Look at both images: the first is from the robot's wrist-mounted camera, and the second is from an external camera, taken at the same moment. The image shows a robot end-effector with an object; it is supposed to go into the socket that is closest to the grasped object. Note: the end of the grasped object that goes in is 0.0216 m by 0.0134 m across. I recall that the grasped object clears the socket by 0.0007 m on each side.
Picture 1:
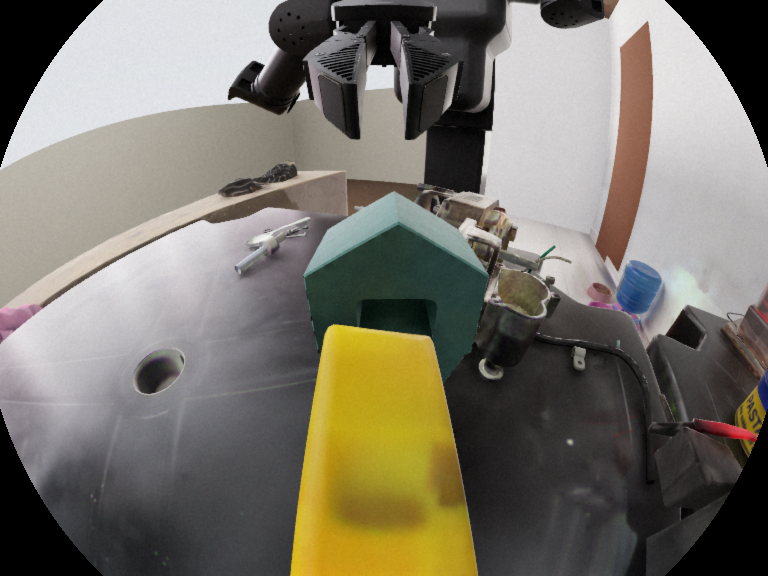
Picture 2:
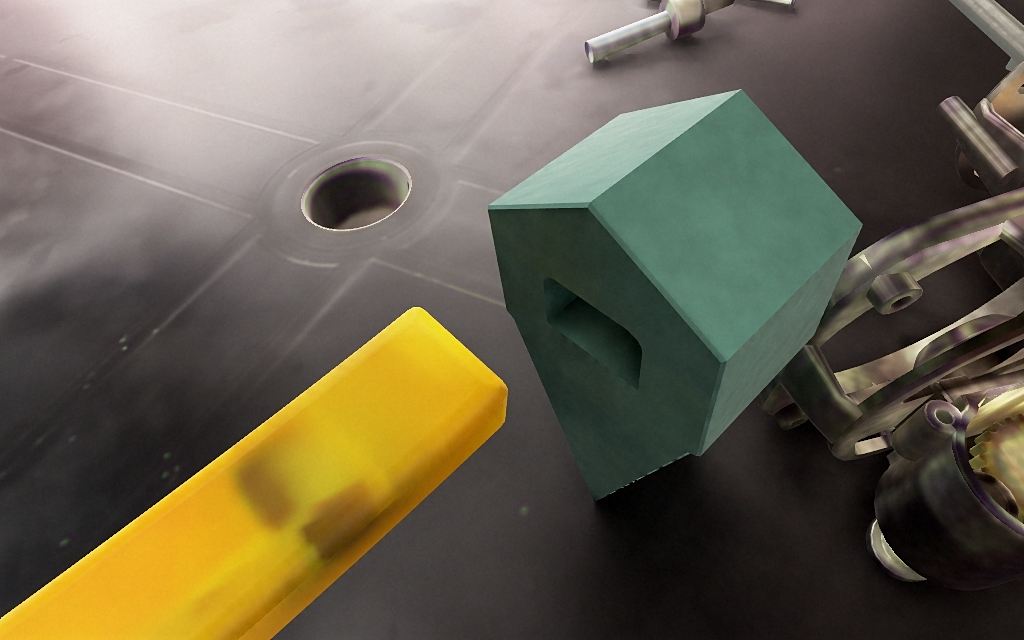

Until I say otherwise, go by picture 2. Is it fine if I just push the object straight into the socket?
Not yet. Twist the object 11.6° counterclockwise, as seen from its rear end. Shift the object 9.4 mm down in the image and 6.4 mm away from the camera. Then guide it straight in.
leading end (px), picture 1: [376, 349]
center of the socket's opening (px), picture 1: [396, 320]
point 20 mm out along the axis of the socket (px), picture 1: [398, 372]
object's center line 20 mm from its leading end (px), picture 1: [374, 437]
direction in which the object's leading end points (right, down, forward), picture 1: [0.00, -0.51, 0.86]
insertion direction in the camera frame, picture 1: [0.00, -0.52, 0.85]
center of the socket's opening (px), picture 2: [590, 330]
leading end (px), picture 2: [467, 358]
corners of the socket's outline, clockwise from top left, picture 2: [541, 270], [643, 340], [638, 390], [547, 322]
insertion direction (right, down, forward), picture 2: [0.73, -0.58, 0.36]
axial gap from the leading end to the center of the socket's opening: 22.6 mm
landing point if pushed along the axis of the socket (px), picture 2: [568, 277]
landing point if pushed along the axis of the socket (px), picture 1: [379, 289]
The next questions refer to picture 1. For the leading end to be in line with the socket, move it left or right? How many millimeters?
right, 4.7 mm
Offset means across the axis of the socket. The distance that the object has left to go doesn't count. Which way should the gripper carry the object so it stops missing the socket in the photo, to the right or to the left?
It should carry it to the right.
